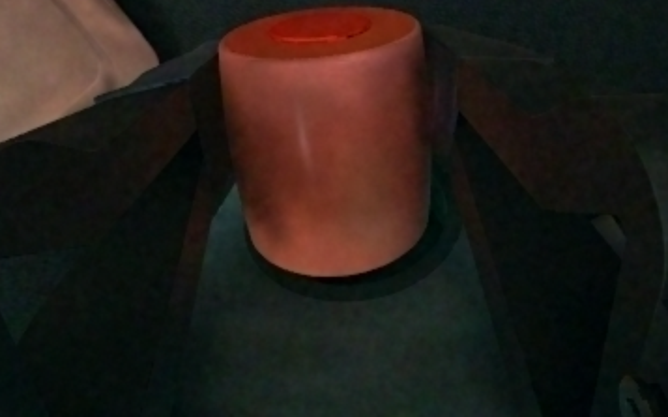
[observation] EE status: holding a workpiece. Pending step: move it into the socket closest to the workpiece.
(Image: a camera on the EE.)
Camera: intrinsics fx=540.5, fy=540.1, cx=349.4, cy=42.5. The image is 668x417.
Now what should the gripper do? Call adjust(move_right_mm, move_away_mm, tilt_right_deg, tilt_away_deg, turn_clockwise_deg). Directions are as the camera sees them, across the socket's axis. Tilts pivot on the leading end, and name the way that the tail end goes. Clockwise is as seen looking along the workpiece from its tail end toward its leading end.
adjust(3.1, 8.7, -1, -10, 0)
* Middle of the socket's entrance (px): (353, 206)
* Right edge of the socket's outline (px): (444, 193)
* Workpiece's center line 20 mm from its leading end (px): (330, 127)
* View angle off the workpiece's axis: 56°
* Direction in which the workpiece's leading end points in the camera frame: [0.08, 0.96, 0.28]
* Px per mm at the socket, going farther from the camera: 3.2
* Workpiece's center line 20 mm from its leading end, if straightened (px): (328, 137)
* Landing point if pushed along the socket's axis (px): (342, 237)
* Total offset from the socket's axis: 9.2 mm
